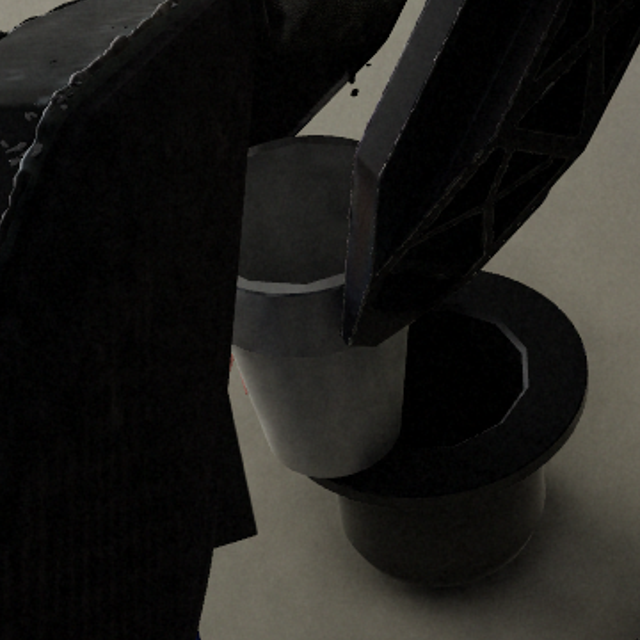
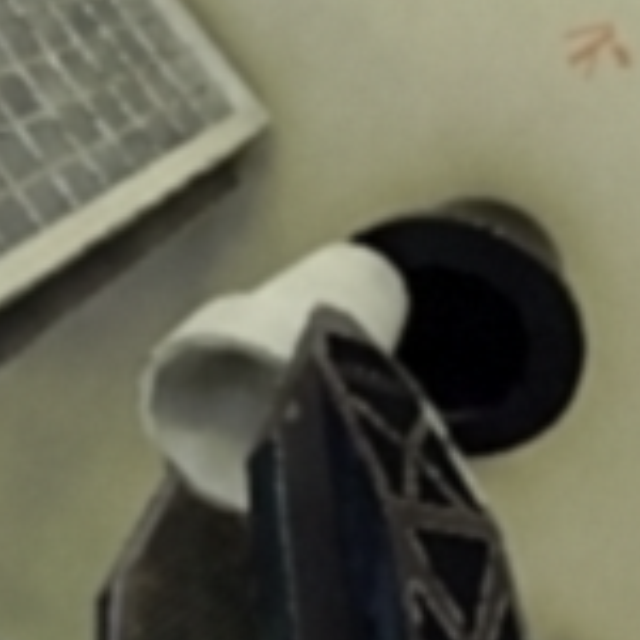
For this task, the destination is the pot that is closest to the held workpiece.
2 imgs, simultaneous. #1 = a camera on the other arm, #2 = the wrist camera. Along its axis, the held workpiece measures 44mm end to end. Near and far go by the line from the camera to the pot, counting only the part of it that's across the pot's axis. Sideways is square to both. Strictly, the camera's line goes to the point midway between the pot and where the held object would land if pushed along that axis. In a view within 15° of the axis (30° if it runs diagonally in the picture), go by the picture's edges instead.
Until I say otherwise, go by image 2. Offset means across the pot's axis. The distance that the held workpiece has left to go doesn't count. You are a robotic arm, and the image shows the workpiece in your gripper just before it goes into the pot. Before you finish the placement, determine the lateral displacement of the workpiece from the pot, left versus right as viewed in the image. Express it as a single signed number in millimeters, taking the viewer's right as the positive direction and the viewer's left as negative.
-18 mm
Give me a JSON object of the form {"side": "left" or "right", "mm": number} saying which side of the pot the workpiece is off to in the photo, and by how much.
{"side": "left", "mm": 18}
